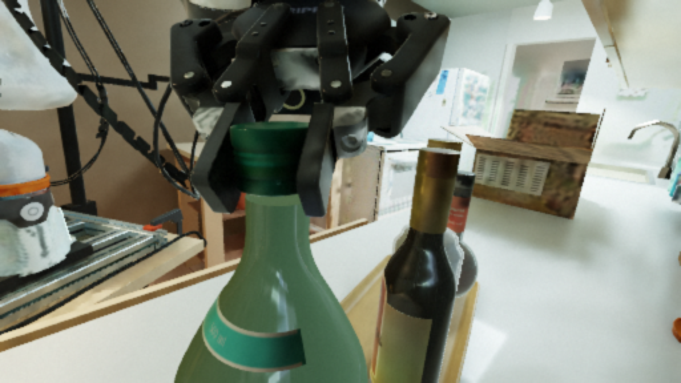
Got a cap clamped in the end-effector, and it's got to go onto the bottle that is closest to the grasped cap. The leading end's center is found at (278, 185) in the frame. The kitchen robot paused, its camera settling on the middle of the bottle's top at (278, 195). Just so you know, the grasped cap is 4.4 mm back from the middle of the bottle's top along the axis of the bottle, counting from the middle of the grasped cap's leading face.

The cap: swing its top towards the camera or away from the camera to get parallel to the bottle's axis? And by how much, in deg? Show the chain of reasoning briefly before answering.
If it were straight, the cap would be seen about 75° from end-on
It's seen about 74° from end-on
Its top leans 75 - 74 = 1° towards the camera, so its leading end points away from the camera
=> 1 degree away

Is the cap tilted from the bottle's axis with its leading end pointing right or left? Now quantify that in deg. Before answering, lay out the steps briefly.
Leading end at (278, 185)
20 mm back along its center line: (275, 133)
If it were straight, that would be at (279, 133)
The difference has a component of 4.2 px left
At about 2.77 px/mm, that's 4.2 / 2.77 = 1.5 mm
Its top leans asin(1.5 / 20) = 4° that way, so its leading end points right
=> 4 degrees right

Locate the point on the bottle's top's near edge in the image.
(278, 206)

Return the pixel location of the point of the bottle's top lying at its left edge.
(244, 195)

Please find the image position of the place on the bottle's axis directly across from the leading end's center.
(278, 184)
